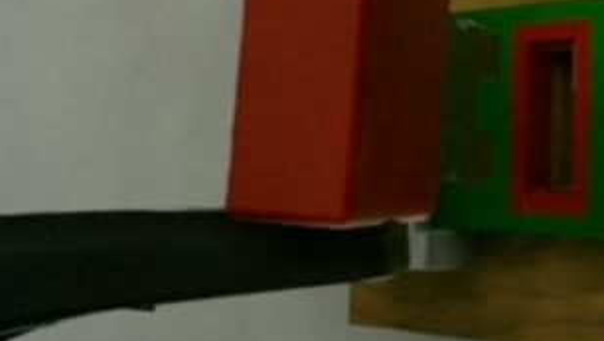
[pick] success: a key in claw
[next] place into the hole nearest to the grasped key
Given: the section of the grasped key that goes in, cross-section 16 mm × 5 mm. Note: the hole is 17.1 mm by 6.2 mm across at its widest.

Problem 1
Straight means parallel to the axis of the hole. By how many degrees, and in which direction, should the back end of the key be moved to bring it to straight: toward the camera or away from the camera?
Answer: 27°, away from the camera

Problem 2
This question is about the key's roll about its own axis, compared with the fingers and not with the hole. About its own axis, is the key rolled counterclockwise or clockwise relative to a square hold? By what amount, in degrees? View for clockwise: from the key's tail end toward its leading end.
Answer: clockwise, 2°

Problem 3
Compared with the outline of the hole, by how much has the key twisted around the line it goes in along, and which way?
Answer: Clockwise, 3°.

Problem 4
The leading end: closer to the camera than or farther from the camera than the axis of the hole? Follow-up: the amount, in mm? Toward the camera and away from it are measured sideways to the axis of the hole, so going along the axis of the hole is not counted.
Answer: closer, 0.3 mm

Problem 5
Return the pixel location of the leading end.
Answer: (483, 108)

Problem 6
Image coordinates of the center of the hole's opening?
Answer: (549, 116)

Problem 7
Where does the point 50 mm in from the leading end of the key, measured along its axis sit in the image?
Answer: (307, 69)

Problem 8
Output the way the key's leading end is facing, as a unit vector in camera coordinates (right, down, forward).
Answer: [0.24, 0.14, 0.96]

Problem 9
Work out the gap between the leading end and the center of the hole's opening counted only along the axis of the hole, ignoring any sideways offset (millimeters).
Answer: 12.1 mm

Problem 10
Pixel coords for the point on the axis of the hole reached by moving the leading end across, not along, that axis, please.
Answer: (481, 109)

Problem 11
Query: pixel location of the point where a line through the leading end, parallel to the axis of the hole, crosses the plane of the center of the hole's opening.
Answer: (551, 115)
